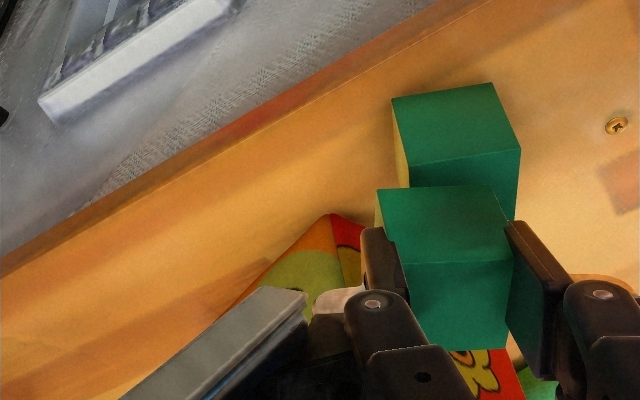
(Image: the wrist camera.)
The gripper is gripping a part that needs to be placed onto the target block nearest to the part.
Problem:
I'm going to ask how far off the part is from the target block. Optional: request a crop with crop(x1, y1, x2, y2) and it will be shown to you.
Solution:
crop(250, 70, 580, 400)
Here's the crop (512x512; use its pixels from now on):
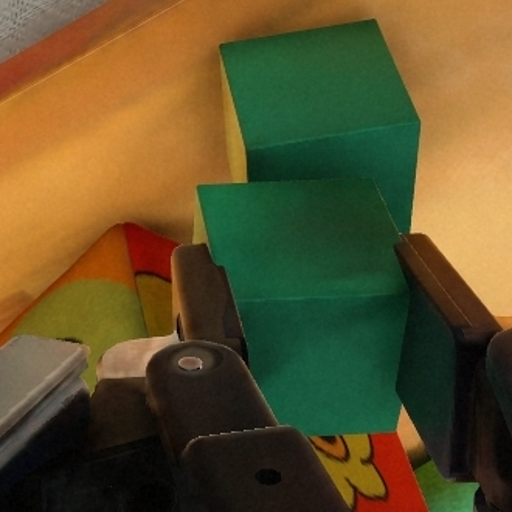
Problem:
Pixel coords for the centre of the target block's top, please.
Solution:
(332, 197)
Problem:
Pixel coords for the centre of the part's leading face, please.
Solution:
(276, 250)
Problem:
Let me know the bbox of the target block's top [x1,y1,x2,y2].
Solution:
[244, 120, 423, 264]
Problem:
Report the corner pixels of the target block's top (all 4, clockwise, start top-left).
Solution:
(244, 149), (423, 120), (411, 240), (252, 264)
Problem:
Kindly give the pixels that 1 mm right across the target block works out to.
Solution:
5.9
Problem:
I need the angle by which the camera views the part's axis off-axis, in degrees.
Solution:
40
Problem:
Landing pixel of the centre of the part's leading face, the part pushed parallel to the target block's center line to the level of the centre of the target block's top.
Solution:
(267, 215)
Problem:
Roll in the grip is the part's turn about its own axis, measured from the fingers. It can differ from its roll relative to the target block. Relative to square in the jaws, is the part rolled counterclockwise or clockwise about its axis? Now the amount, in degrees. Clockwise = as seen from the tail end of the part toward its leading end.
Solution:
2° clockwise
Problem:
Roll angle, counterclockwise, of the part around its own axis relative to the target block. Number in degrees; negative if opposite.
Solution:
-9
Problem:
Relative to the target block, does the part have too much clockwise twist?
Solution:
Yes.
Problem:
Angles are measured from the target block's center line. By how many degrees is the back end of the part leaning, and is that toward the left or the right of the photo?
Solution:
2°, toward the right.
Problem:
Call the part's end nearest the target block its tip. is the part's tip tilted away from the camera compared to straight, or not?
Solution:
yes
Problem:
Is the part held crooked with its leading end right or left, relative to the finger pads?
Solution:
Left
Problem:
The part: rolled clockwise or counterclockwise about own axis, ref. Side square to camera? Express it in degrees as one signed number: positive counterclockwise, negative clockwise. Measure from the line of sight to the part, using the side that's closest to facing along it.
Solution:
-18
